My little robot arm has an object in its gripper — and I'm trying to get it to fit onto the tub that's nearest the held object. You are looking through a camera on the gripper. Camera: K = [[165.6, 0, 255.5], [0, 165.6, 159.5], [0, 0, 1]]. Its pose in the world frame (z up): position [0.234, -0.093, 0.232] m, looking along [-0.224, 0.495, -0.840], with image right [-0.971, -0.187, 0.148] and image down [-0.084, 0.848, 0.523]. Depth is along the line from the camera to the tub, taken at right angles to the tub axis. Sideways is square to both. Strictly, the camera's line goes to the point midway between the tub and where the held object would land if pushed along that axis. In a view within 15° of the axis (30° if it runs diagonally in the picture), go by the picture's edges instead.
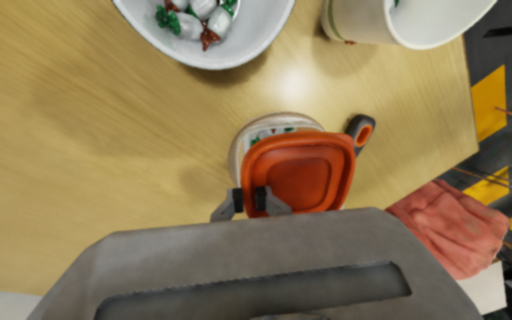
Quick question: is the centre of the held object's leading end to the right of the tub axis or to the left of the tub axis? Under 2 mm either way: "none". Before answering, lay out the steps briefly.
Leading end at (296, 181), tub at (281, 168)
Gap along the axis ≈ 25.6 mm
Pushed straight on, it lands at (289, 168)
Its miss has a component of 6.8 px to the right
Scale that way ≈ 0.85 px/mm
Offset = 6.8 / 0.85 = 8.0 mm
Answer: Right
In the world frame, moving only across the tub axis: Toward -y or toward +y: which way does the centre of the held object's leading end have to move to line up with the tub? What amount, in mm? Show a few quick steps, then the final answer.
Move to the right ≈ -8.0 mm, along [-0.78, -0.62, 0.00]
Move away from the viewer ≈ -4.2 mm, along [-0.62, 0.78, 0.00]
y: -8.0 × -0.62 + -4.2 × 0.78 = 1.7 mm
Answer: 1.7 mm +y
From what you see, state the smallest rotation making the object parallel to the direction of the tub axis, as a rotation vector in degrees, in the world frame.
[-3, -3, 0]
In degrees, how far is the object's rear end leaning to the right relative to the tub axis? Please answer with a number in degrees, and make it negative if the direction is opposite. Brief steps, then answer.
Leading end at (296, 181)
10 mm back along its center line: (300, 187)
If it were straight, that would be at (300, 187)
The difference has a component of 0.1 px to the left
At about 1.01 px/mm, that's 0.1 / 1.01 = 0.1 mm
Its rear end leans asin(0.1 / 10) = 1° that way, so its leading end points to the right
Answer: -1
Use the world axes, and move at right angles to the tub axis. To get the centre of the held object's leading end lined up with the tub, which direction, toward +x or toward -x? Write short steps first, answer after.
Move to the right ≈ -8.0 mm, along [-0.78, -0.62, 0.00]
Move away from the viewer ≈ -4.2 mm, along [-0.62, 0.78, 0.00]
x: -8.0 × -0.78 + -4.2 × -0.62 = 8.8 mm
Answer: +x
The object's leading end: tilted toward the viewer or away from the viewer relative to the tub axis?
Away
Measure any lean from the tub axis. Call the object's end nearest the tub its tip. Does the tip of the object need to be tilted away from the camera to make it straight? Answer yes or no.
no
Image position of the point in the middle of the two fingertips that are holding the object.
(248, 191)
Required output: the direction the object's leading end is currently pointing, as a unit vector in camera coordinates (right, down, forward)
[-0.11, -0.48, 0.87]
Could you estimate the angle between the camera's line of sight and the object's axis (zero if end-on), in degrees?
41
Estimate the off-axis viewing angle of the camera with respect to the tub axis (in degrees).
39
